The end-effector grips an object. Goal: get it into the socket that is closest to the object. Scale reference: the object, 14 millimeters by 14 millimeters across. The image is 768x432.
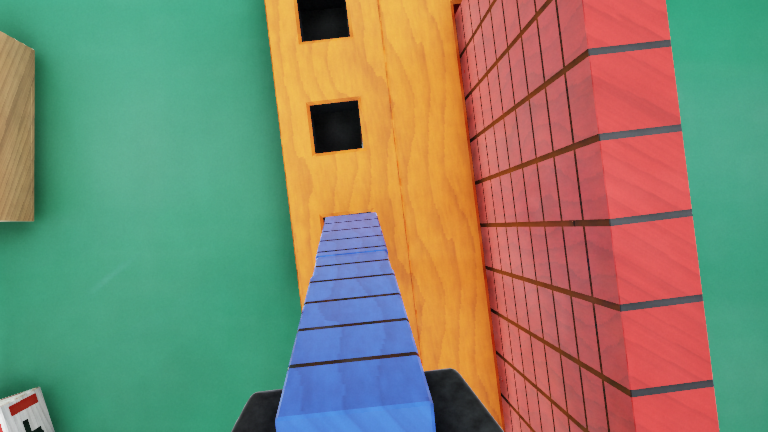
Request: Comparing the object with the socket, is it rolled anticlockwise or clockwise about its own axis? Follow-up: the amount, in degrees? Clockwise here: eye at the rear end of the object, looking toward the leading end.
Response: 1° clockwise

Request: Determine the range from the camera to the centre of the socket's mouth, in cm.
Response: 23.8 cm

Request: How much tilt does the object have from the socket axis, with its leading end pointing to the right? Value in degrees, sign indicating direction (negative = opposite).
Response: 0

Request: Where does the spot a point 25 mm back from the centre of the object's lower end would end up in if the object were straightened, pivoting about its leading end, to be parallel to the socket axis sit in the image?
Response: [353, 241]

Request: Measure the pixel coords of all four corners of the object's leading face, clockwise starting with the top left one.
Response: [325, 216], [376, 211], [381, 262], [330, 267]

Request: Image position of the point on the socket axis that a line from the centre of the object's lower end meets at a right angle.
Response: [349, 240]

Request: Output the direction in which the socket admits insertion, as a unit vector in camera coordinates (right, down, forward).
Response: [-0.04, 0.02, 1.00]

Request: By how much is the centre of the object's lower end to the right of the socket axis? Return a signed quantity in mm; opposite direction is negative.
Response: +1

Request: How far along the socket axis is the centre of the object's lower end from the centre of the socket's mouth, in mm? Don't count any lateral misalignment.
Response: Unclear from nearly end-on: roughly 29 to 54 mm. A side view would help.

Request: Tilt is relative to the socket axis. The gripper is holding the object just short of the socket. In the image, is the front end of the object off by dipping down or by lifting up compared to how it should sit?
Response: up

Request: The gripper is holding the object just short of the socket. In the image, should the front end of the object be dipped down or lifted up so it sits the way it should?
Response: down

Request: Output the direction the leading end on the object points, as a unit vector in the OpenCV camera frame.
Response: [-0.05, -0.12, 0.99]

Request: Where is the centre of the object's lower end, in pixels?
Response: [353, 239]

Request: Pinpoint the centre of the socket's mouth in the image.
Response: [350, 238]

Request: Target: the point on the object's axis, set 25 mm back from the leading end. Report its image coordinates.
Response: [353, 255]

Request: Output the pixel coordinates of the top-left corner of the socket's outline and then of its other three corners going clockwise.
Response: [321, 216], [372, 210], [378, 261], [327, 267]

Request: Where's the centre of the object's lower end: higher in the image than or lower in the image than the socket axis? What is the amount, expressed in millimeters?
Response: 0 mm
